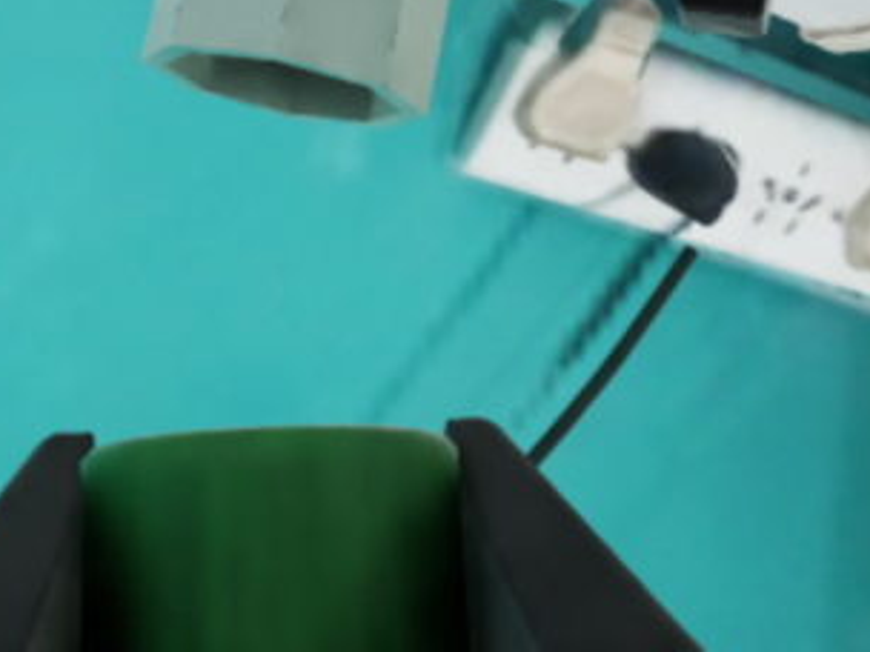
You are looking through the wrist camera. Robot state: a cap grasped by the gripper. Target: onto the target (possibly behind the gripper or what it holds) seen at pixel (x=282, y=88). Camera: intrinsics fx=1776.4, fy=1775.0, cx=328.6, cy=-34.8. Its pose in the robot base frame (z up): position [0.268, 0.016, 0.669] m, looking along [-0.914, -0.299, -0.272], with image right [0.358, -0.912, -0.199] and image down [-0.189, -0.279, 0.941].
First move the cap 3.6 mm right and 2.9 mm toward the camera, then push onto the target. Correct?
No. That move goes the wrong way. Swing the cap's tail end 14° left and 5° away from the camera, pivoting on its leading end. Move the cap 3.6 mm left and 2.9 mm toward the camera. Then push it straight on.
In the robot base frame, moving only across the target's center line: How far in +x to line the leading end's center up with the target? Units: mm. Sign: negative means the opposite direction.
1.6
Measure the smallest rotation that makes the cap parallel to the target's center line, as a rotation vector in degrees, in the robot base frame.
[-12, -9, 0]
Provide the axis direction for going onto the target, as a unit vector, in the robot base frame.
[0.00, 0.00, -1.00]
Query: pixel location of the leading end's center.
(268, 441)
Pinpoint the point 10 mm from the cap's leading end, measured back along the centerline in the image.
(273, 618)
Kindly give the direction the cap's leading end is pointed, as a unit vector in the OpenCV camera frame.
[-0.04, -0.94, 0.34]
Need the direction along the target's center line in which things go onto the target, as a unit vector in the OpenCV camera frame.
[0.20, -0.94, 0.27]
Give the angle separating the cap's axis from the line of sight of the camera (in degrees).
85°
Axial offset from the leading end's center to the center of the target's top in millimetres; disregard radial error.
20.7 mm
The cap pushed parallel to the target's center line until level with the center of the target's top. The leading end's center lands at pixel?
(336, 109)
